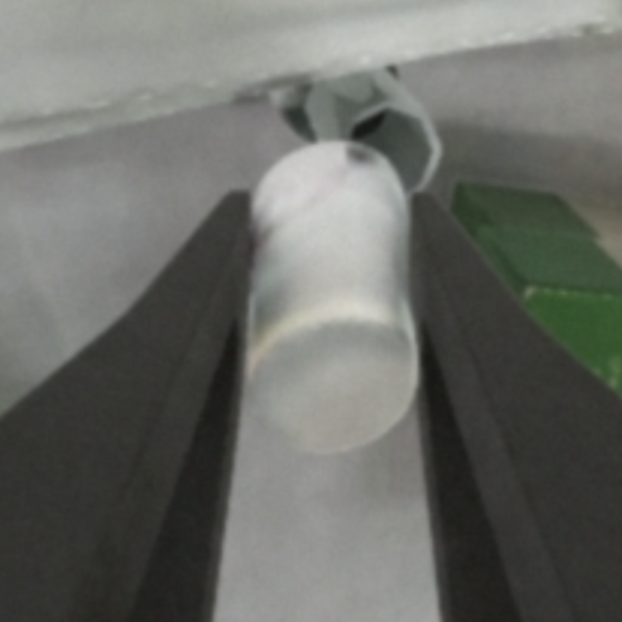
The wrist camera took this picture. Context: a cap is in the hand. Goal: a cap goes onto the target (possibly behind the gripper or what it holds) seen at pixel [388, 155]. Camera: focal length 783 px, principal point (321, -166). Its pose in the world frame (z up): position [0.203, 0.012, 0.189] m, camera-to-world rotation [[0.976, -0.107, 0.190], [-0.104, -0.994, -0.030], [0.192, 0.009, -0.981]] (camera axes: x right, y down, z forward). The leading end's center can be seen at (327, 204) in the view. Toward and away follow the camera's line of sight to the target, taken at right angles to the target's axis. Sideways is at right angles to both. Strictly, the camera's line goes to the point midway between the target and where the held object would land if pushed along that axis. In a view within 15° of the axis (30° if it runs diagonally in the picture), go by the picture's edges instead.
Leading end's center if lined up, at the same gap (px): (400, 173)
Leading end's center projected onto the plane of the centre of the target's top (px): (318, 184)

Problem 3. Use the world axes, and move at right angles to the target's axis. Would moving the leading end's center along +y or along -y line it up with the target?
+y

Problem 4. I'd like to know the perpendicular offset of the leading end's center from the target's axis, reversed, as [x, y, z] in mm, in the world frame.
[11.1, 2.3, 0.0]

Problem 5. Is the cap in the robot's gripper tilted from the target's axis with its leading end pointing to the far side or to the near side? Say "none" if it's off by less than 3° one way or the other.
Near side

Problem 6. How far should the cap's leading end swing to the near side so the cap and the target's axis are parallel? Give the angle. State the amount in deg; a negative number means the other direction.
-4.7

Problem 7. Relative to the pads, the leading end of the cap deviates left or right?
Left

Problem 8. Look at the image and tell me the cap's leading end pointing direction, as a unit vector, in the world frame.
[0.19, 0.16, -0.97]

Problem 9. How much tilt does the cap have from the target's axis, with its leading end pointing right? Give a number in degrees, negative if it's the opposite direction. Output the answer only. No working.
13.8

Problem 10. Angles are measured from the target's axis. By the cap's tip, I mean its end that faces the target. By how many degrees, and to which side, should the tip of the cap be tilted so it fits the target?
13.8° to the left
